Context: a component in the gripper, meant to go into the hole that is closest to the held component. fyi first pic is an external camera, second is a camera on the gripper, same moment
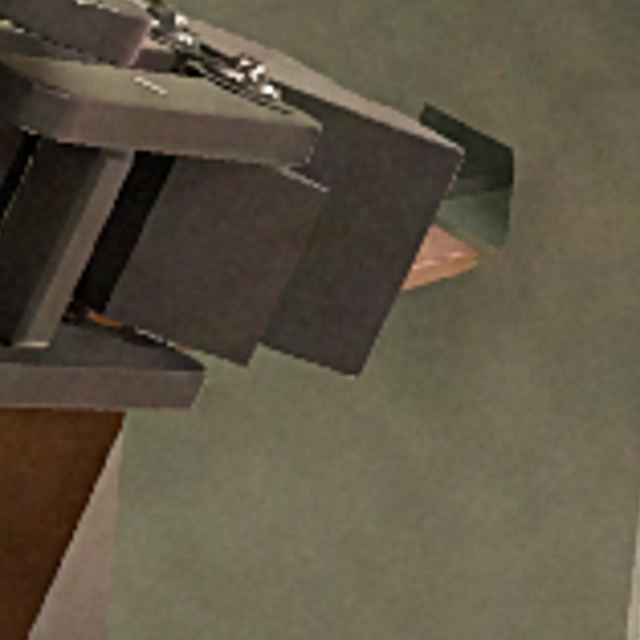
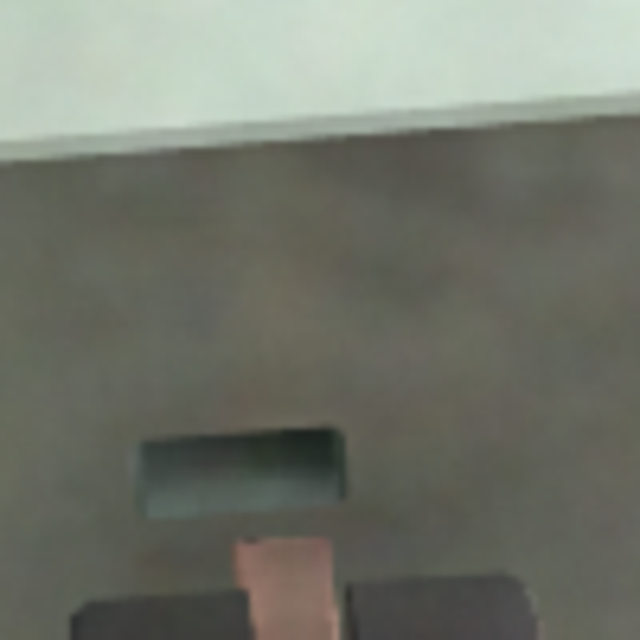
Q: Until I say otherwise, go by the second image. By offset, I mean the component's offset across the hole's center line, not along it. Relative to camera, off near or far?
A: Far

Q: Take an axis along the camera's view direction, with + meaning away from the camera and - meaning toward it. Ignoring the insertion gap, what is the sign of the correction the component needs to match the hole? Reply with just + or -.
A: -

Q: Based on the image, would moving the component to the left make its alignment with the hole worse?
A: No

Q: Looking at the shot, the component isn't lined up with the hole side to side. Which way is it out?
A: Right

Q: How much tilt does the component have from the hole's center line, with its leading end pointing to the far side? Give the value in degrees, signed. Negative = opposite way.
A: -5.3

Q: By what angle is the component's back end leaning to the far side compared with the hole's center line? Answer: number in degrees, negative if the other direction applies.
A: +5.3
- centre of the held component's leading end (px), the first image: (455, 247)
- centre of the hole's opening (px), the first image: (463, 176)
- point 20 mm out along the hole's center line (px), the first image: (198, 224)
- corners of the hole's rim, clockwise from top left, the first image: (421, 101), (516, 150), (505, 252), (411, 202)
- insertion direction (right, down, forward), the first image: [0.78, -0.15, 0.61]
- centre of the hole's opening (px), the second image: (239, 472)
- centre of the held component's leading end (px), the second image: (280, 544)
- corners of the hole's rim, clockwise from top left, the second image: (126, 441), (344, 424), (349, 504), (136, 519)
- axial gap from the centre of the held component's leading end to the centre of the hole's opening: 1.4 mm
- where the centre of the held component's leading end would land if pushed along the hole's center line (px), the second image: (278, 515)
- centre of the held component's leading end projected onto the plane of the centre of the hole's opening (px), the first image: (473, 243)
